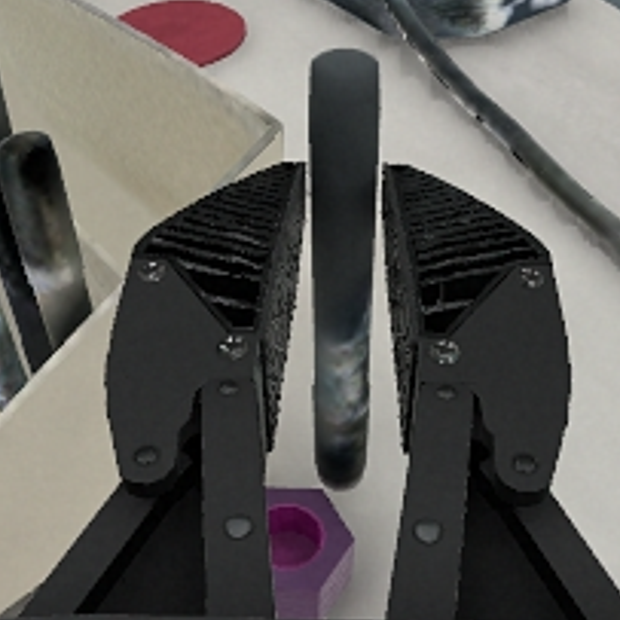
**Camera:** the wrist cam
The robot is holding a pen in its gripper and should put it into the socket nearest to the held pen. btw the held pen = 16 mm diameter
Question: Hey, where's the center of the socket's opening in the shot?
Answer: (286, 536)
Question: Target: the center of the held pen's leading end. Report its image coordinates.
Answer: (340, 473)
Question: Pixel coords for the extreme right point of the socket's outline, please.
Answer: (322, 536)
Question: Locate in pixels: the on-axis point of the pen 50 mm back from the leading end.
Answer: (341, 368)
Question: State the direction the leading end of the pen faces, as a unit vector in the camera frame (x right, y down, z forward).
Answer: [0.00, 0.64, 0.77]
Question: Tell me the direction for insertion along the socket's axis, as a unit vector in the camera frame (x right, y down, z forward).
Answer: [-0.02, 0.64, 0.77]
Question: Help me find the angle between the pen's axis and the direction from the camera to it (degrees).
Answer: 34 deg
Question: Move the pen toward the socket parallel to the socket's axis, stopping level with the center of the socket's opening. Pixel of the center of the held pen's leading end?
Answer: (340, 482)
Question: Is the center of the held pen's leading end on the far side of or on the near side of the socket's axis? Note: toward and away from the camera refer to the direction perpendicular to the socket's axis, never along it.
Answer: far side
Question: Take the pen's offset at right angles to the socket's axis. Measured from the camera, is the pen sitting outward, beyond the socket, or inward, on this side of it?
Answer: Outward
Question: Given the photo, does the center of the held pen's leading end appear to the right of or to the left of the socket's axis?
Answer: right
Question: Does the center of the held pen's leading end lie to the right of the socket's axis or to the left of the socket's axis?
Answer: right
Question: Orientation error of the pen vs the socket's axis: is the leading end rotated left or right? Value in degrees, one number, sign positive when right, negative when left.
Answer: 1
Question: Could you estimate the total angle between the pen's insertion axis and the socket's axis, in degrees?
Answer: 1 deg
